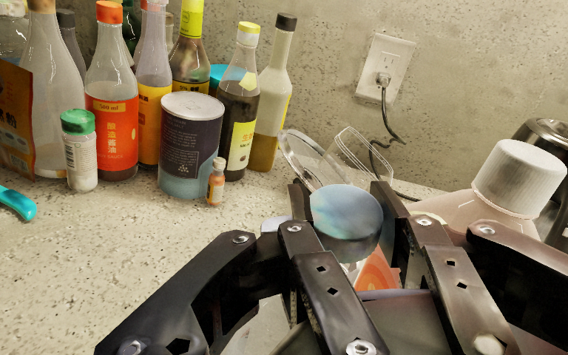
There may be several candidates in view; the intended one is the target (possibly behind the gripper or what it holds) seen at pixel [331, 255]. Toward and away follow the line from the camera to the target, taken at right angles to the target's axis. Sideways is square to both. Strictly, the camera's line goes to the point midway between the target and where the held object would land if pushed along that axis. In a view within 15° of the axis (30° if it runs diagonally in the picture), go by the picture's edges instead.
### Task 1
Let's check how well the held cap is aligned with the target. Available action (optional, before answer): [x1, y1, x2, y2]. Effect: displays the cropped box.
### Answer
[270, 170, 420, 320]
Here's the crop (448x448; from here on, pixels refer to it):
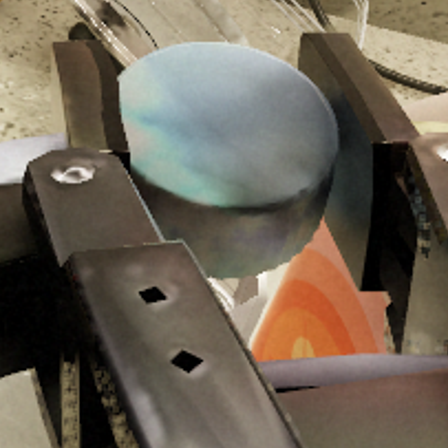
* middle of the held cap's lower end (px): (209, 186)
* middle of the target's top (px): (184, 255)
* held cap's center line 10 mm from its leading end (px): (217, 139)
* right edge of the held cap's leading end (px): (321, 222)
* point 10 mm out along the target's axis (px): (204, 206)
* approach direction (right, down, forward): [-0.21, 0.82, 0.53]
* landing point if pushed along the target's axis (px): (183, 253)
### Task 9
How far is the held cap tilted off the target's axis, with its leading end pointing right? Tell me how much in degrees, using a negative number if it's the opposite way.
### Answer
8
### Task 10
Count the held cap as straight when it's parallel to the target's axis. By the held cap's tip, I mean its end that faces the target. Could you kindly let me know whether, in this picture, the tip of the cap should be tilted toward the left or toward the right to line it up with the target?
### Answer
The tip should be tilted toward the left.
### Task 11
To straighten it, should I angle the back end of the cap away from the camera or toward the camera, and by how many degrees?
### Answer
Away from the camera, 13 degrees
